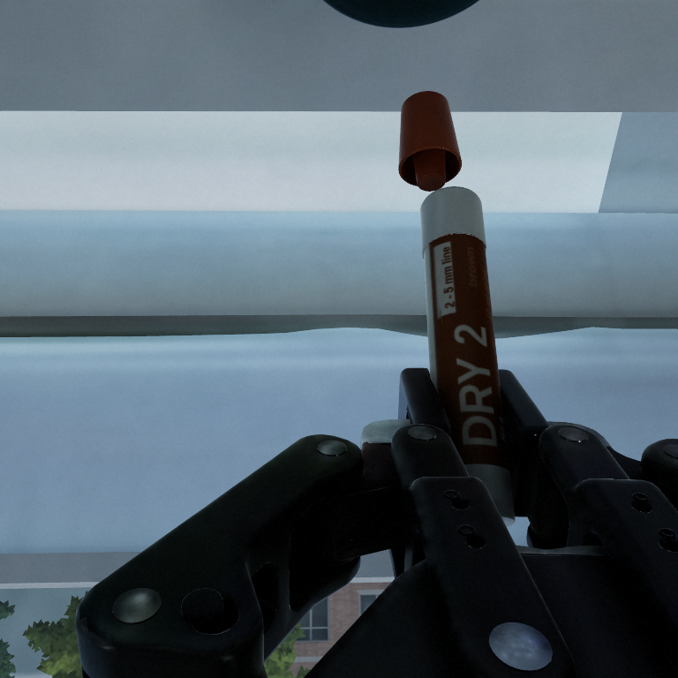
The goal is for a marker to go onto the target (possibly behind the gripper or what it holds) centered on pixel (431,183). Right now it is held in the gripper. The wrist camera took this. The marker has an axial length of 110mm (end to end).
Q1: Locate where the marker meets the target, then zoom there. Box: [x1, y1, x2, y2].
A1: [390, 100, 570, 280]
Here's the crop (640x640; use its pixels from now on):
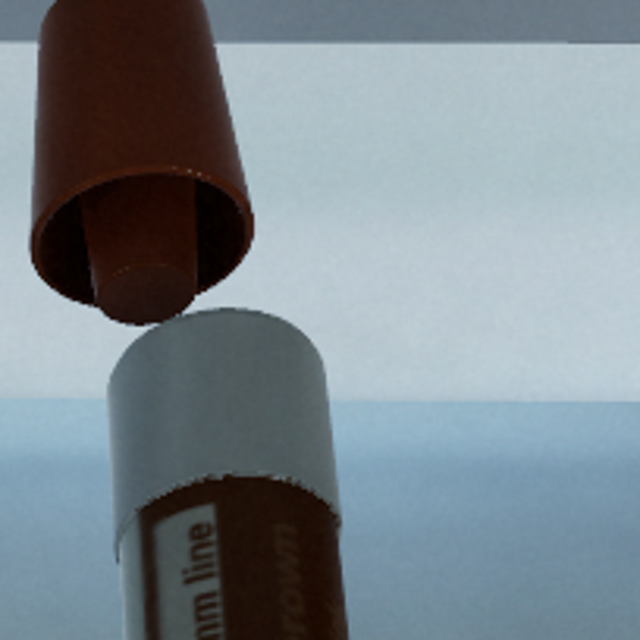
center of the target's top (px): (146, 297)
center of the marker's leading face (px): (214, 377)
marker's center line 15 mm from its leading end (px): (227, 525)
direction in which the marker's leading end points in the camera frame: [0.02, -0.88, 0.48]
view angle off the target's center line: 54°
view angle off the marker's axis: 50°
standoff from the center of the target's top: 7.5 mm
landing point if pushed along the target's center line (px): (206, 301)
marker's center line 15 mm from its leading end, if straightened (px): (230, 535)
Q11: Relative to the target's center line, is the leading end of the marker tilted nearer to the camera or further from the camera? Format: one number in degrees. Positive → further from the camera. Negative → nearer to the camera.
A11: 6
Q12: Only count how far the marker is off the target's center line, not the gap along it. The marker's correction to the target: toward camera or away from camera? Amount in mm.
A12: Toward camera, 1.7 mm.
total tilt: 6°
